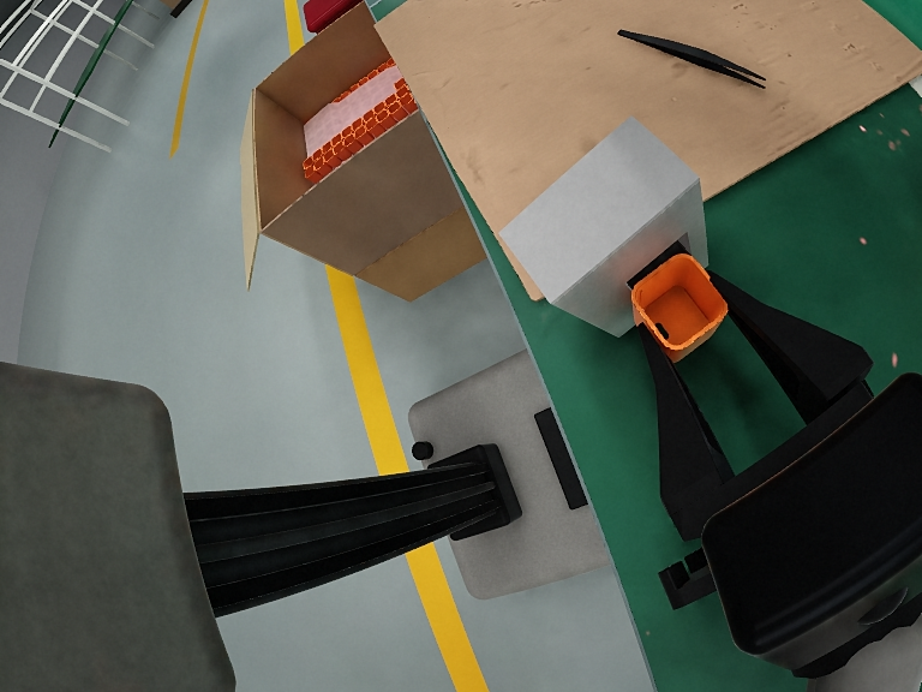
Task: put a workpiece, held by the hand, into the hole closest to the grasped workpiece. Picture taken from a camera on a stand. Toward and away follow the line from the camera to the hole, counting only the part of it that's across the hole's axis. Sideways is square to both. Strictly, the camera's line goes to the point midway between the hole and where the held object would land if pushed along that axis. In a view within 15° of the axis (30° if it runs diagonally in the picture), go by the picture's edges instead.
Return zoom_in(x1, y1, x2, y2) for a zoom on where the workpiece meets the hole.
zoom_in(530, 170, 710, 350)
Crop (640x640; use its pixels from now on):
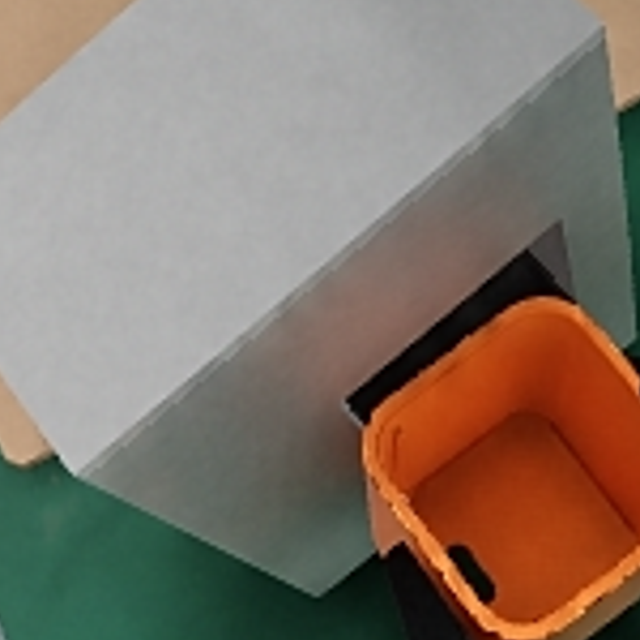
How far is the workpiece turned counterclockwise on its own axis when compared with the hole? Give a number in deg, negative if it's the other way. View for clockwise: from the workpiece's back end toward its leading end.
-11
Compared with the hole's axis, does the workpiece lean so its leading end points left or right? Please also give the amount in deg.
0 degrees
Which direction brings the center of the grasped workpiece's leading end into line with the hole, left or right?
Right
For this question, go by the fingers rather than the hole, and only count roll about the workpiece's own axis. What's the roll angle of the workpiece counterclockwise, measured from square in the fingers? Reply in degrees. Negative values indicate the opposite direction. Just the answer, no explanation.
-11
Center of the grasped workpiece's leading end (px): x=445, y=403
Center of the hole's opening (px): x=470, y=352
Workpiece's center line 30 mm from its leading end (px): x=595, y=599
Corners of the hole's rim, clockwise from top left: x=338, y=404, x=560, y=217, x=579, y=309, x=392, y=465
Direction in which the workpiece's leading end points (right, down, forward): [-0.47, -0.79, 0.39]
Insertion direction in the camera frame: [-0.47, -0.80, 0.38]
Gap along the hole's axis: 2.3 mm
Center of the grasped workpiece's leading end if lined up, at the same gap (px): x=482, y=367
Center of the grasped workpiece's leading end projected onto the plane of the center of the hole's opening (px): x=433, y=388
